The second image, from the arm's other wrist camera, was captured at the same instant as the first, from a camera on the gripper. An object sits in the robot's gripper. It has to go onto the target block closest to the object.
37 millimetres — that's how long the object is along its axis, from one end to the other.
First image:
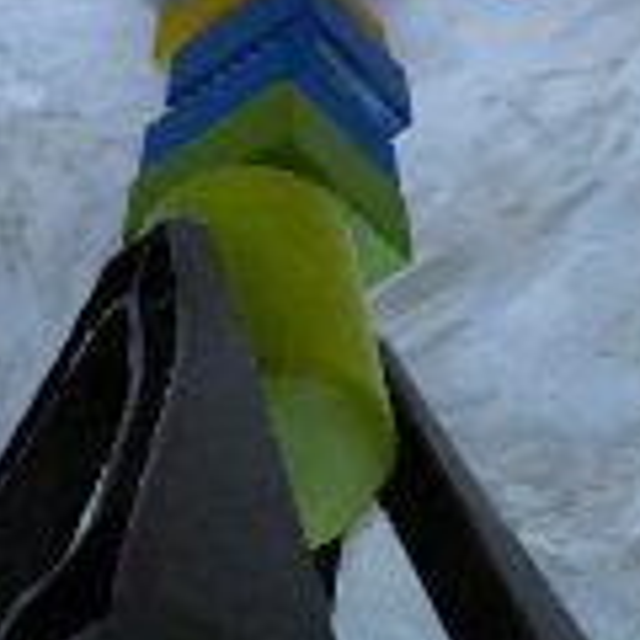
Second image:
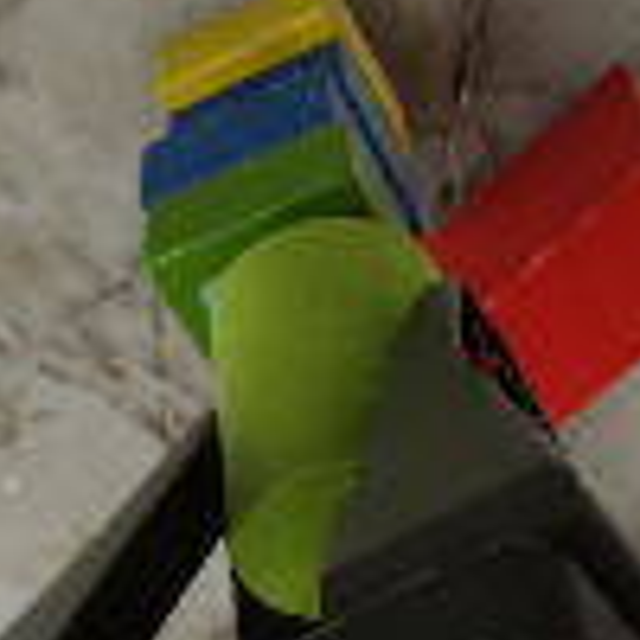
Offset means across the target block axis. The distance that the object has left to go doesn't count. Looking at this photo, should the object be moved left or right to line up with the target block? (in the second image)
It should be moved left.

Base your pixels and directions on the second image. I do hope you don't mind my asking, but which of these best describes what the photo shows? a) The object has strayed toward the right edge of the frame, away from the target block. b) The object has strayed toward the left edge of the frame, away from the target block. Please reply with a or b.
a

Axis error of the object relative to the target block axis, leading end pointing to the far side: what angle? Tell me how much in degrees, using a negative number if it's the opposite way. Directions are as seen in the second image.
-6

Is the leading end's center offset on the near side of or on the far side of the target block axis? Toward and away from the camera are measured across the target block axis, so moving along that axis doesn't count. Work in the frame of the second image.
near side

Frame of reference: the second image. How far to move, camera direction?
2.2 mm away from the camera.

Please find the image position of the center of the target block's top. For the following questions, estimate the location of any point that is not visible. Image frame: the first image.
(269, 256)

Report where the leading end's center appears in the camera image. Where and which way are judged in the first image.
(244, 253)

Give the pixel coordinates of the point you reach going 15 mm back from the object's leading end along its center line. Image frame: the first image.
(252, 329)

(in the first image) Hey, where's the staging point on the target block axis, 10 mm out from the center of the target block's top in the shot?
(268, 310)

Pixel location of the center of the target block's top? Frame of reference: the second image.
(294, 305)

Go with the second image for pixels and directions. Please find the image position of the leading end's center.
(327, 303)

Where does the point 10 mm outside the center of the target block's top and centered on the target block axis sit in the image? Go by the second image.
(297, 355)

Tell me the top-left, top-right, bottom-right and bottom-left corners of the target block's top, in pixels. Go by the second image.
(134, 267), (345, 172), (445, 341), (248, 423)

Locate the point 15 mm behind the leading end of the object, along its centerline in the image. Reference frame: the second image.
(342, 391)

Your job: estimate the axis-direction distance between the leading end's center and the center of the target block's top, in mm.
3.0

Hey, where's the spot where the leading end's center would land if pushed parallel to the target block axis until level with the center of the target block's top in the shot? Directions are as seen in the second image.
(325, 288)

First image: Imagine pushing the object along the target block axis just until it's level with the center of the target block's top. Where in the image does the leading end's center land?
(245, 237)

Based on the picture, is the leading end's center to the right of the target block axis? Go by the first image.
no

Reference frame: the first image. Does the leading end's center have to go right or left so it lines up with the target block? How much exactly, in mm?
3.3 mm right
